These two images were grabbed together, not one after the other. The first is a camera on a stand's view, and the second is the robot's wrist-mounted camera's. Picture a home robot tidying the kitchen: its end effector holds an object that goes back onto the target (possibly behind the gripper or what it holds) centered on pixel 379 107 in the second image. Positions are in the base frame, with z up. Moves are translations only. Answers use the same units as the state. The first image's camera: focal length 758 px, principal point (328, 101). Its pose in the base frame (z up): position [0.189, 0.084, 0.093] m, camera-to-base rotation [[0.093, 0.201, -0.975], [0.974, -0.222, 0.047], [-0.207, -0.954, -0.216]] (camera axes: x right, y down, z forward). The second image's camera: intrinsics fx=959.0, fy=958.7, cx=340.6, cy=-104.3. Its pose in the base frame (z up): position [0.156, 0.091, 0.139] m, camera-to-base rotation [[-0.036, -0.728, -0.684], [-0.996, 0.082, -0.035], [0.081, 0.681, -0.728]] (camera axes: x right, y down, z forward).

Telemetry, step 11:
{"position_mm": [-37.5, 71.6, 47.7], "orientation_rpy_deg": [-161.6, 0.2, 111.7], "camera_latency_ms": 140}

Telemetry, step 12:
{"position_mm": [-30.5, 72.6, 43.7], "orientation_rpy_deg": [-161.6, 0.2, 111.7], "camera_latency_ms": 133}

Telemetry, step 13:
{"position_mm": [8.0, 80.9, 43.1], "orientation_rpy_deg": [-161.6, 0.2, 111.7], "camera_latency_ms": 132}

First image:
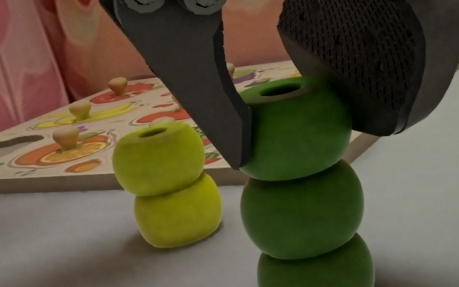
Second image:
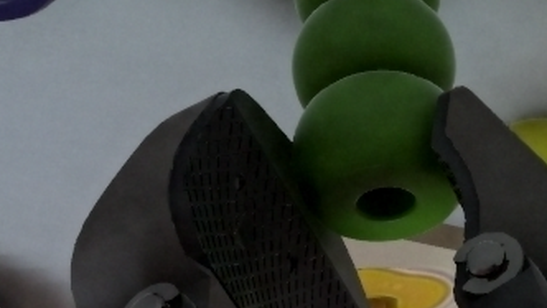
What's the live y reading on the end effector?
80.9 mm

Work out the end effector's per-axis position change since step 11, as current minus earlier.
[45.5, 9.3, -4.6]
